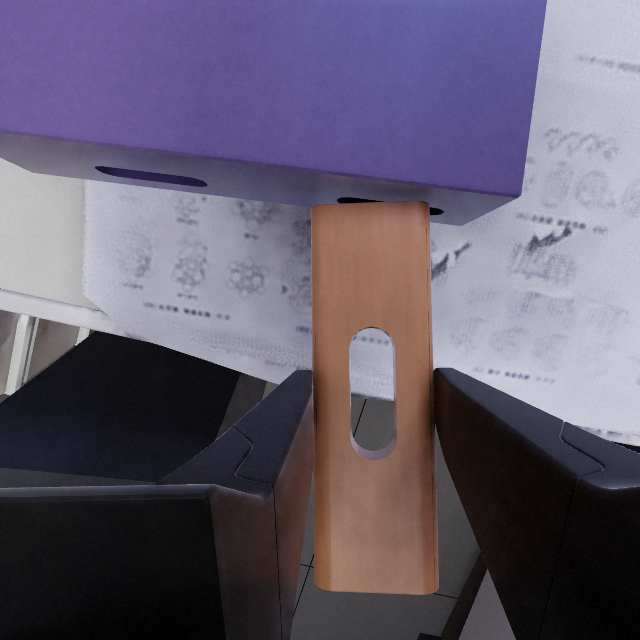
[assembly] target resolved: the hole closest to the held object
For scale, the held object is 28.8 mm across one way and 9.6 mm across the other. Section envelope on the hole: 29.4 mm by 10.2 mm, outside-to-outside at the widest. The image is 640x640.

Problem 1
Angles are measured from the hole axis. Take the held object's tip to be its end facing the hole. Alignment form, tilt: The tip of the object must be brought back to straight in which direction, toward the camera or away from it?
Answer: The tip must be brought back 5° toward the camera.
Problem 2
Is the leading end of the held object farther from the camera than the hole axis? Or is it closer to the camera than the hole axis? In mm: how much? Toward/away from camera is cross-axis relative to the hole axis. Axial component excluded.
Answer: 14 mm closer
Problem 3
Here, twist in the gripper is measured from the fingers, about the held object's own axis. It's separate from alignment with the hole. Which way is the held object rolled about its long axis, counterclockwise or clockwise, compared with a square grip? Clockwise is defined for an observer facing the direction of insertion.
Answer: Counterclockwise
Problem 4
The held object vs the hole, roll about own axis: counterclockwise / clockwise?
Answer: Counterclockwise
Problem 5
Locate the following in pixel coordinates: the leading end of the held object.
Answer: (369, 208)
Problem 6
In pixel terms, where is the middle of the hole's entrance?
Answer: (390, 206)
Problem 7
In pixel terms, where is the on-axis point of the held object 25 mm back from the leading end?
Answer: (371, 309)
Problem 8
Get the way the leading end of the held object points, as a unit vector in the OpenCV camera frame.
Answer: [-0.01, -1.00, 0.06]
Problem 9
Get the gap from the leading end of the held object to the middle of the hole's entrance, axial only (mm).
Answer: 4
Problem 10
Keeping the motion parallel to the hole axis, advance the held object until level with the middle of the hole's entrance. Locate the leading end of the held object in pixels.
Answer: (371, 192)
